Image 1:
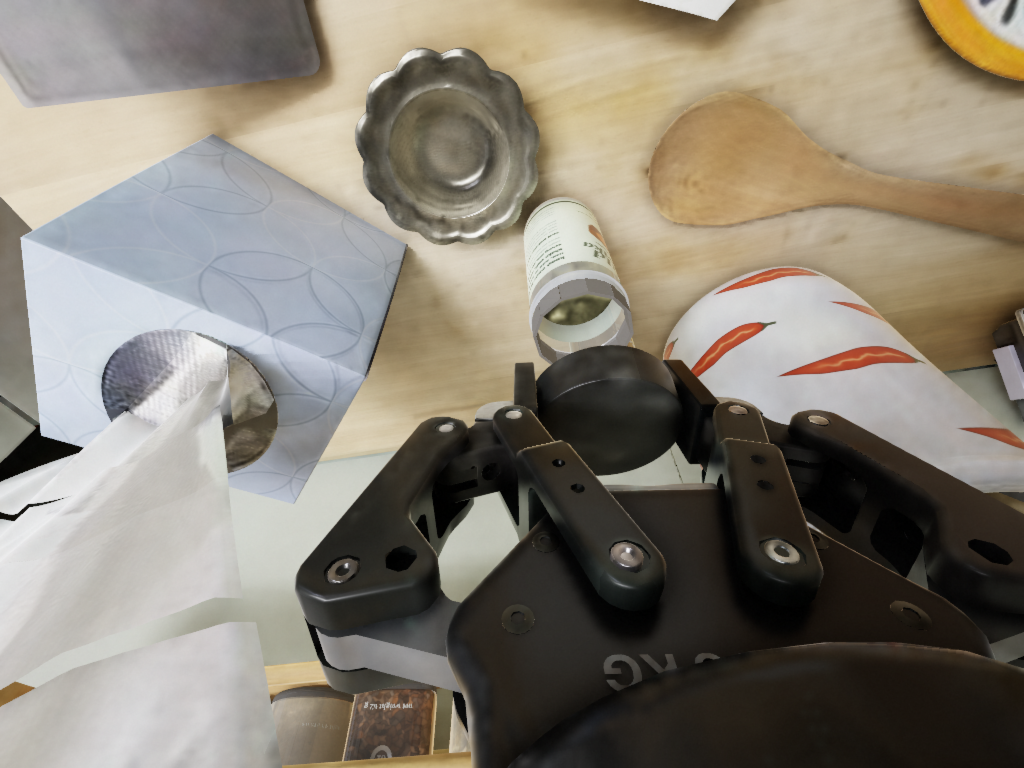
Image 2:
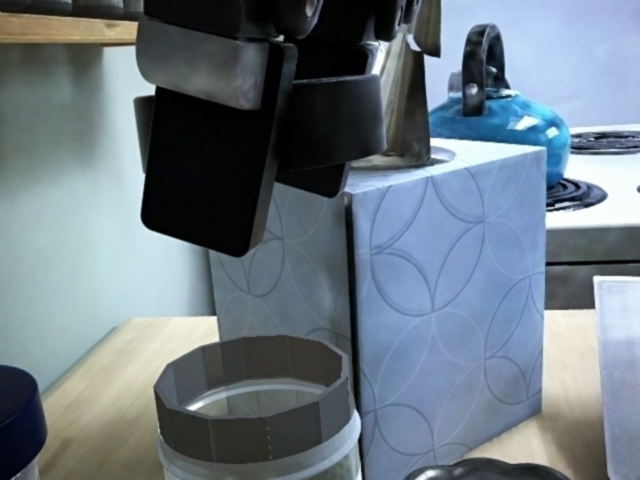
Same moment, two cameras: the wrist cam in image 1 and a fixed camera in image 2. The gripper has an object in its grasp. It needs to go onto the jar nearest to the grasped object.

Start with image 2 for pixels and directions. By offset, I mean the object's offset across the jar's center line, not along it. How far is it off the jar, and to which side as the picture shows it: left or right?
7 mm to the right

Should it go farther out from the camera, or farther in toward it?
Farther out from the camera, 2 mm.

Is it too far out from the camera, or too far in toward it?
Too far in toward the camera, 2 mm.

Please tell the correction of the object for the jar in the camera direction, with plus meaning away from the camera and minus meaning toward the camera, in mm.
+2 mm
